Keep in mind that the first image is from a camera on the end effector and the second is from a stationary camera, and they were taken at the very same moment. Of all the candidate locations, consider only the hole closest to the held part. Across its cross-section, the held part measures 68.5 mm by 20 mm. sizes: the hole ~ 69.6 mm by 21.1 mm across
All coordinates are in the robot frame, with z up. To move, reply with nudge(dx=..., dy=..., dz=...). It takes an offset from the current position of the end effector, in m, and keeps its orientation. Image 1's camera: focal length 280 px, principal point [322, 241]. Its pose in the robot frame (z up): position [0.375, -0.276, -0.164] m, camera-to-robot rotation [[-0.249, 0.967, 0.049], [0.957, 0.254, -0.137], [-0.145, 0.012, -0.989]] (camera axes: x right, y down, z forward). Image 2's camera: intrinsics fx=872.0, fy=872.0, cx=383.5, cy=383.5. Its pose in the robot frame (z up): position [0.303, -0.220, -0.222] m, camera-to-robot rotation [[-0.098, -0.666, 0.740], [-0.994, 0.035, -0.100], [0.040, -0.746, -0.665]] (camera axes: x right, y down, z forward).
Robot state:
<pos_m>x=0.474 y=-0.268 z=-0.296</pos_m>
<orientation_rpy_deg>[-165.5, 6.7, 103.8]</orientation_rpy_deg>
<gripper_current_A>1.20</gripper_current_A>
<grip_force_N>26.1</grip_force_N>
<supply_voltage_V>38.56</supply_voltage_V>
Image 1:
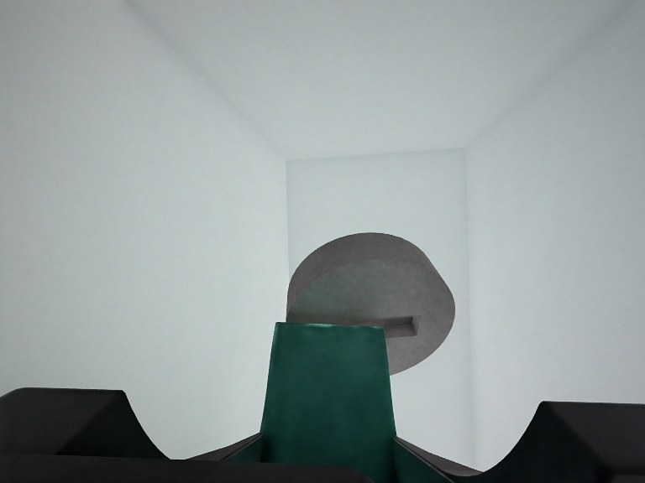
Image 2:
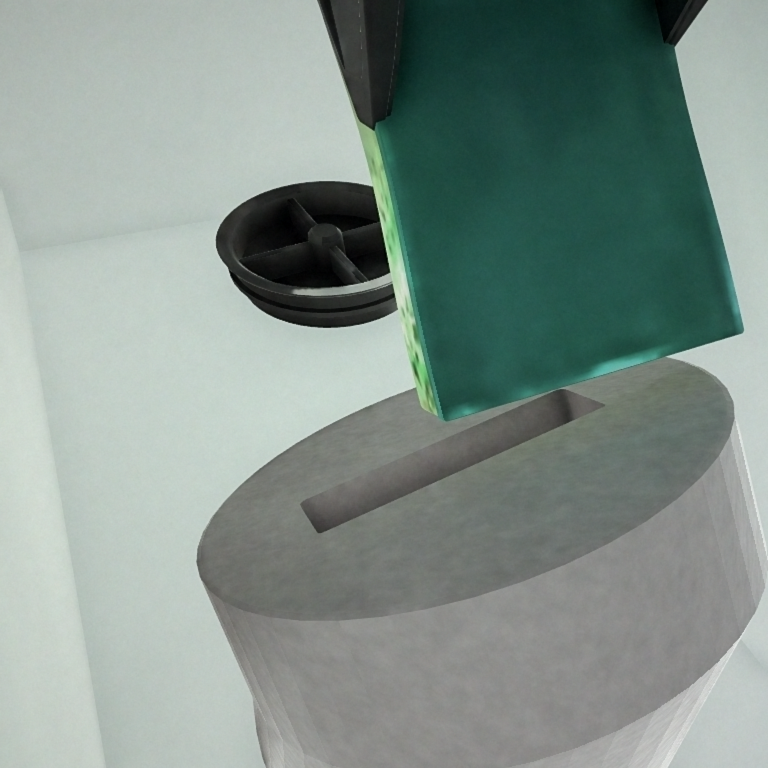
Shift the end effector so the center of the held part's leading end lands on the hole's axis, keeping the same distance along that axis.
nudge(dx=0.000, dy=0.030, dz=-0.011)

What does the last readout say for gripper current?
1.20 A

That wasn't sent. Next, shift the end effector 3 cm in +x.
nudge(dx=0.030, dy=0.000, dz=0.000)
